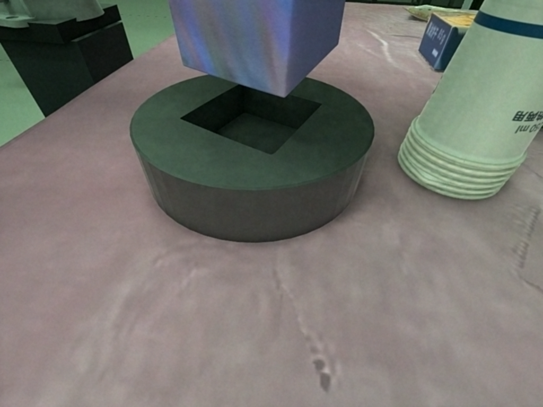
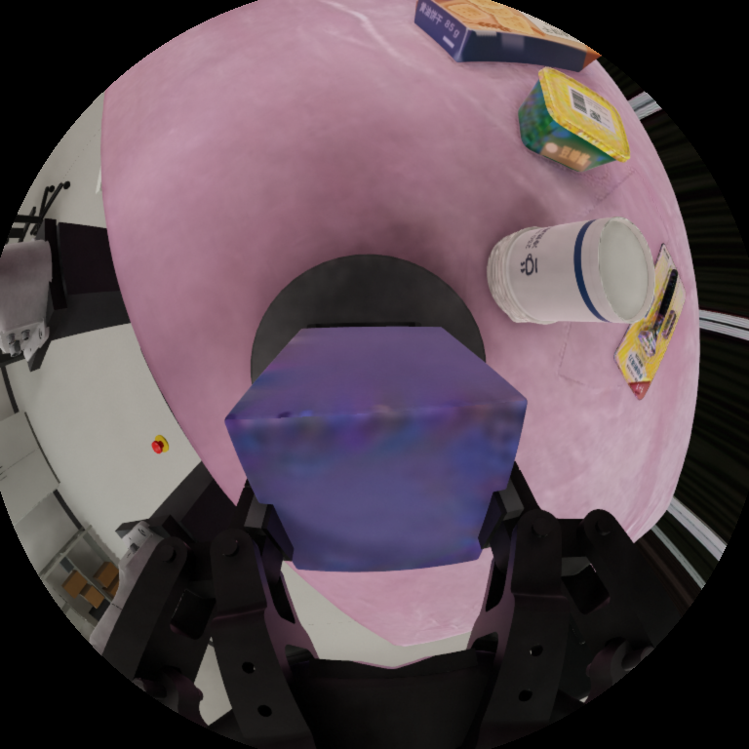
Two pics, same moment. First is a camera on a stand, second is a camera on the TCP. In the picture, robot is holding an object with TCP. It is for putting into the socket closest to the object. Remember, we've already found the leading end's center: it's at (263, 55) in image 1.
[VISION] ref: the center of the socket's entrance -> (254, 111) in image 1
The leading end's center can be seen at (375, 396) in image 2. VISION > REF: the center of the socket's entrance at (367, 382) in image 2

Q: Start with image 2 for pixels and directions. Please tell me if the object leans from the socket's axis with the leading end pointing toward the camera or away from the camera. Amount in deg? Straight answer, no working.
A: 6° toward

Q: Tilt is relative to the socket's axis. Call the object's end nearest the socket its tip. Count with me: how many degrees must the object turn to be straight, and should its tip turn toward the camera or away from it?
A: 6 degrees, away from the camera.

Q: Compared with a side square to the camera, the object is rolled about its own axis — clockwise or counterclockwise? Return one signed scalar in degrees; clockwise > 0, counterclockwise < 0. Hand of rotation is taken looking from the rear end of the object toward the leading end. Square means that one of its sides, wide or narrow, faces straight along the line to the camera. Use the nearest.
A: 1

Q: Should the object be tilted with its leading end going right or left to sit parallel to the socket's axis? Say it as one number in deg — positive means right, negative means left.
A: 1

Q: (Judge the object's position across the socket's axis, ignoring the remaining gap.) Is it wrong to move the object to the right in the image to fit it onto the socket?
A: Yes

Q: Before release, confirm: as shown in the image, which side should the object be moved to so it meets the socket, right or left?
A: Left

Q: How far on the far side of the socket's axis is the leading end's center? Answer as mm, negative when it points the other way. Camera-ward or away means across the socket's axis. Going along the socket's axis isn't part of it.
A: -3.4

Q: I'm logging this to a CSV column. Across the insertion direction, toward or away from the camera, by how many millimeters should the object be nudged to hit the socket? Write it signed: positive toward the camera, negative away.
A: -3.4
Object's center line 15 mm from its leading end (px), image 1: (262, 26)
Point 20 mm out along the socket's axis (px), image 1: (254, 81)
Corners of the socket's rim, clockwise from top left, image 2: (306, 324), (425, 322), (421, 433), (315, 434)
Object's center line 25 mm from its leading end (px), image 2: (376, 422)
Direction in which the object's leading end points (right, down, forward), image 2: [-0.02, -0.37, 0.93]
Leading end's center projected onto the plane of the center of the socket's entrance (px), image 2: (374, 377)
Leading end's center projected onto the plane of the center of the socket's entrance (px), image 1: (263, 111)
